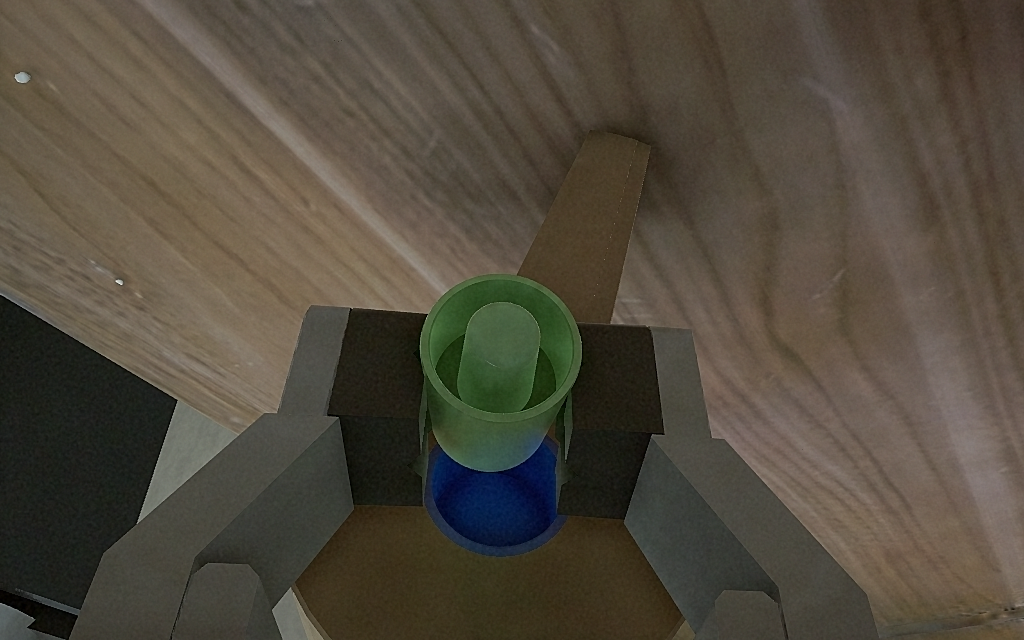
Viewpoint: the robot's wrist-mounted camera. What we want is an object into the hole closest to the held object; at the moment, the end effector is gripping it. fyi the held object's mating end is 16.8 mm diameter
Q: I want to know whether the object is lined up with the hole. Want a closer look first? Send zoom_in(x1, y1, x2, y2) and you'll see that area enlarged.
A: zoom_in(200, 110, 730, 640)
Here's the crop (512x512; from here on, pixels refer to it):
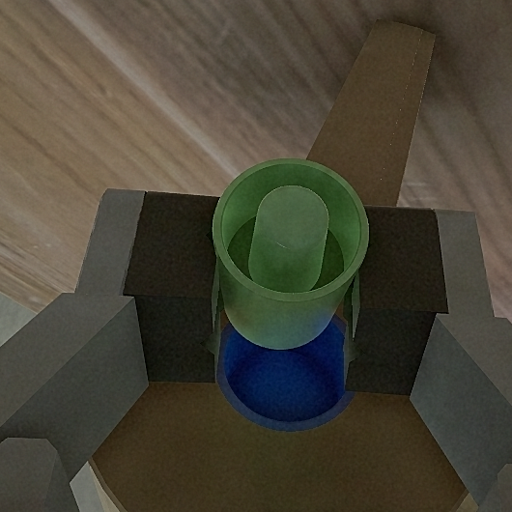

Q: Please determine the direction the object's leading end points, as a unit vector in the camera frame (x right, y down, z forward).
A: [-0.08, 0.42, 0.91]

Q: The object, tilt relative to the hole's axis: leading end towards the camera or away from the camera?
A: Away

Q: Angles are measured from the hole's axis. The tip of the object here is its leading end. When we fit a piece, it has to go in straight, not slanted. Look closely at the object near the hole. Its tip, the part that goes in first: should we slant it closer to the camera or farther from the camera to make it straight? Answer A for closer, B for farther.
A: A

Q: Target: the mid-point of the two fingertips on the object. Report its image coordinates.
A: (288, 224)

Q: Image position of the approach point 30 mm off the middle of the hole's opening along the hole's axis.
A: (308, 251)

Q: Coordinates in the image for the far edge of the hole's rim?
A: (296, 305)

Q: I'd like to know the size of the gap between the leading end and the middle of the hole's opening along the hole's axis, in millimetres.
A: 18.8 mm

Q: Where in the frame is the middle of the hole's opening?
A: (288, 360)

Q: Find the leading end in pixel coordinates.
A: (279, 293)

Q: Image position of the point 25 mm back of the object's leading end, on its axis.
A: (292, 222)

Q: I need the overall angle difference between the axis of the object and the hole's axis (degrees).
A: 14 deg
